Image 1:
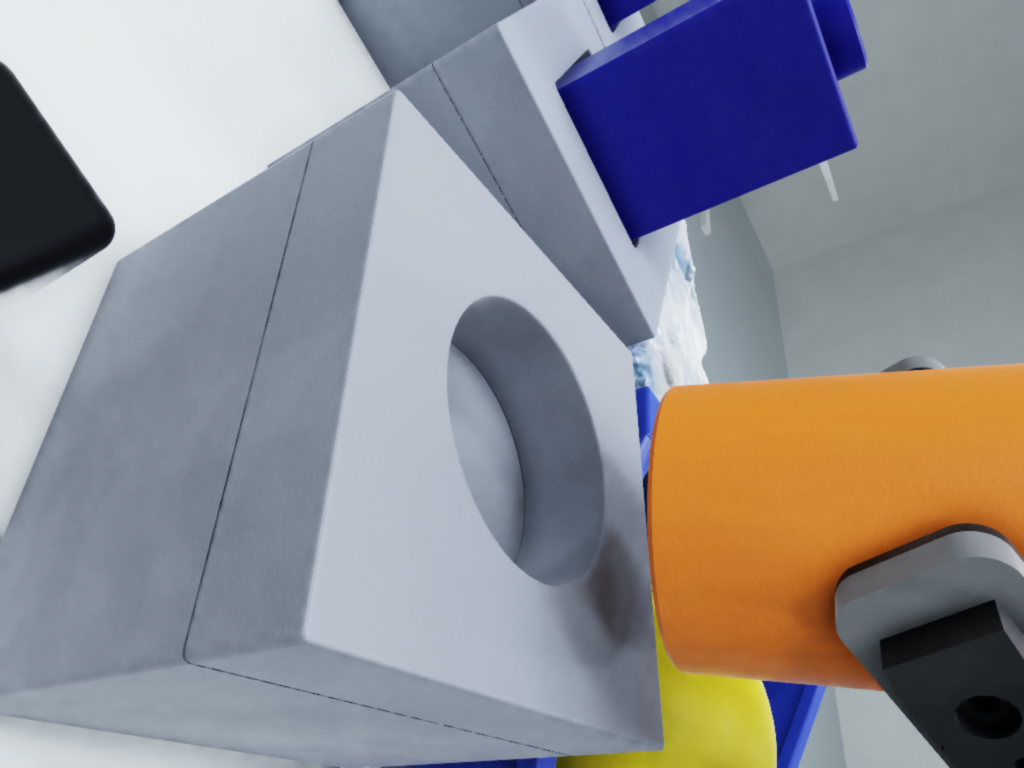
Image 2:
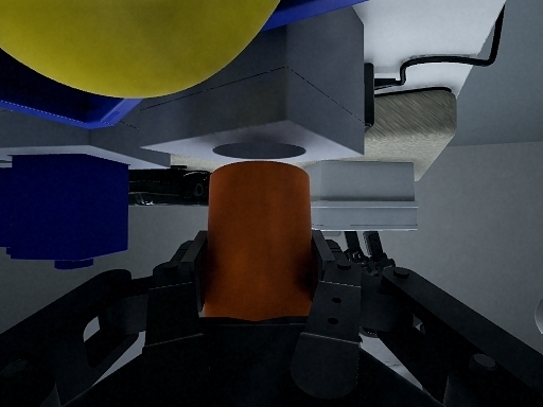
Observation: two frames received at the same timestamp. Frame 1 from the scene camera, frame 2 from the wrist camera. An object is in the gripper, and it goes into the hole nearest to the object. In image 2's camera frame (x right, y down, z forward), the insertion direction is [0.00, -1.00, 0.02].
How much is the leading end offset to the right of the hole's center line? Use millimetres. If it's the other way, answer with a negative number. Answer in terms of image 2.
0
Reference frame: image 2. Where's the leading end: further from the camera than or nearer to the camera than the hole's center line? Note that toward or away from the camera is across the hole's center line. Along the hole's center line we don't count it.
Nearer
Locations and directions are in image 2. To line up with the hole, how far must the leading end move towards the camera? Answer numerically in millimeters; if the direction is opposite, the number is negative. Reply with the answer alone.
-23
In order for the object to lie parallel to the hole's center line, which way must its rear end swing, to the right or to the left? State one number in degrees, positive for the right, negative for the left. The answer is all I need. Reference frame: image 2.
-0.1
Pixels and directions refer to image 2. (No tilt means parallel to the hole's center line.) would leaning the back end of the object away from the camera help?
yes
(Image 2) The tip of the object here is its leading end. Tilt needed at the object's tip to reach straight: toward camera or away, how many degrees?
Toward, 13.9°
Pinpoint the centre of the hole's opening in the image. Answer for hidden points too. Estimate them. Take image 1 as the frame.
(538, 435)
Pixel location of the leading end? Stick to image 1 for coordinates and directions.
(680, 524)
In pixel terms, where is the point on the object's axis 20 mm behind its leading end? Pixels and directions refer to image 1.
(803, 525)
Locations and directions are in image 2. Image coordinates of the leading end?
(259, 179)
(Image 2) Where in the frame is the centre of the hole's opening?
(259, 152)
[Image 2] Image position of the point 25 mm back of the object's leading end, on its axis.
(259, 229)
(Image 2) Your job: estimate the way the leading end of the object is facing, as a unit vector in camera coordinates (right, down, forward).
[-0.01, -0.97, 0.26]
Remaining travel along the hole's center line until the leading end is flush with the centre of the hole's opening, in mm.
18 mm
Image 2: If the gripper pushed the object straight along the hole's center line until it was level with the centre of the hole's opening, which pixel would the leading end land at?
(259, 143)
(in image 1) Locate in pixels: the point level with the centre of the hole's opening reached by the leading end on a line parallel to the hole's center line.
(590, 543)
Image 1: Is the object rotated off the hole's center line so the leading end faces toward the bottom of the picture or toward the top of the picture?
Up
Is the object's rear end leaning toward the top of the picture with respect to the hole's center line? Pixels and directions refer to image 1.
No
